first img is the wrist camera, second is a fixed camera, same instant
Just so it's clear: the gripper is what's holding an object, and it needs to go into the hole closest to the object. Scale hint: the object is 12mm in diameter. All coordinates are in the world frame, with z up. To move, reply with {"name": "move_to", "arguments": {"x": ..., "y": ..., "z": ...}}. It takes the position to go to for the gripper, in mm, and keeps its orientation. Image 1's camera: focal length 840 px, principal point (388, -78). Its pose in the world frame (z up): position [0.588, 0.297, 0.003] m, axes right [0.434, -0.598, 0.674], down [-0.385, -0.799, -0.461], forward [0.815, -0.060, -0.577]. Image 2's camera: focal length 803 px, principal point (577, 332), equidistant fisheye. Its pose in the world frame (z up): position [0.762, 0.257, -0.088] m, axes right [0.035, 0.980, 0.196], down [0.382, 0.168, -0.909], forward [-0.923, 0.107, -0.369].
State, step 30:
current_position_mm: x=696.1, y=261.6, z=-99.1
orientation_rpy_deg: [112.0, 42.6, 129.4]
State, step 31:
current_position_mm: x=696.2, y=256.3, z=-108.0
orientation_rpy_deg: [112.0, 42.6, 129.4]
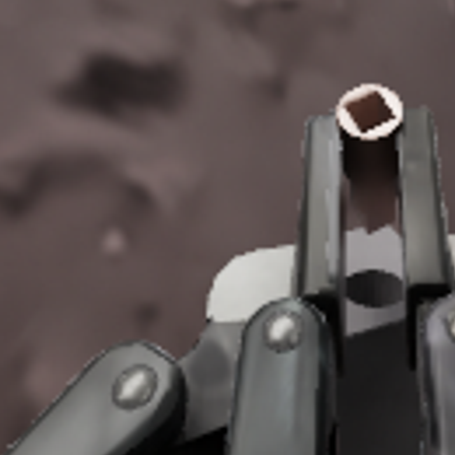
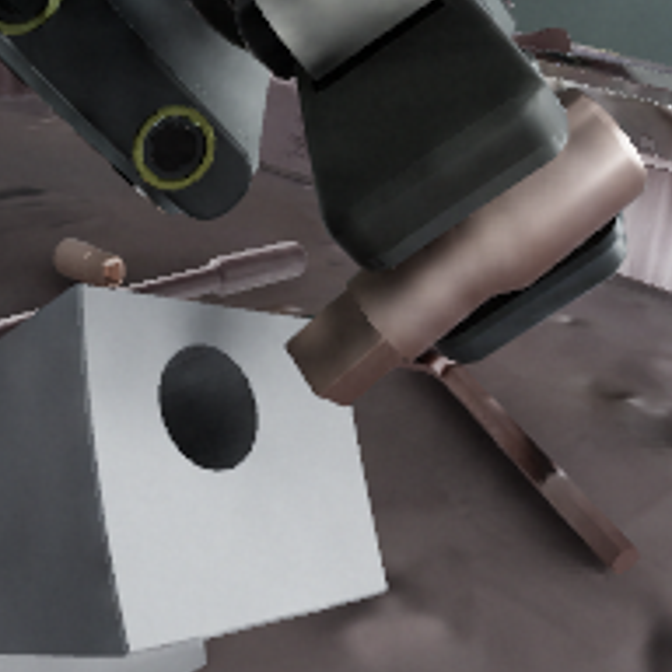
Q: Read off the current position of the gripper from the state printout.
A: x=696.2, y=256.3, z=-108.0
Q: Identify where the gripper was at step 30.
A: x=696.1, y=261.6, z=-99.1
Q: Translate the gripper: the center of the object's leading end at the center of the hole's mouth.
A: {"name": "move_to", "arguments": {"x": 691.7, "y": 244.4, "z": -115.8}}
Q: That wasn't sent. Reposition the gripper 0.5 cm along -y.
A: {"name": "move_to", "arguments": {"x": 696.2, "y": 251.3, "z": -108.0}}
